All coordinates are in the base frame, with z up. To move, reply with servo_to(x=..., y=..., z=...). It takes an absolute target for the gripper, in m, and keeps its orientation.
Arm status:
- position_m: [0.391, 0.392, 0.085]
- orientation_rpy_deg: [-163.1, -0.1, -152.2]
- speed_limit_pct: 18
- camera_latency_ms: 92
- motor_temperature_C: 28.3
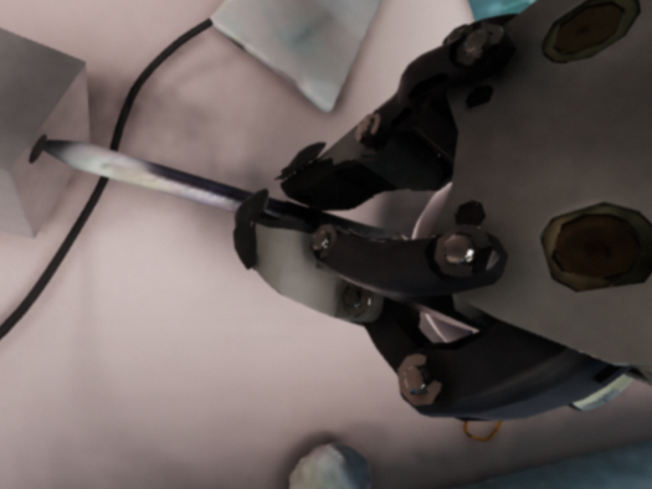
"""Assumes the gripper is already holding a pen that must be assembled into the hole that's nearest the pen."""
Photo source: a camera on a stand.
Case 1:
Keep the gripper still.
servo_to(x=0.391, y=0.392, z=0.085)
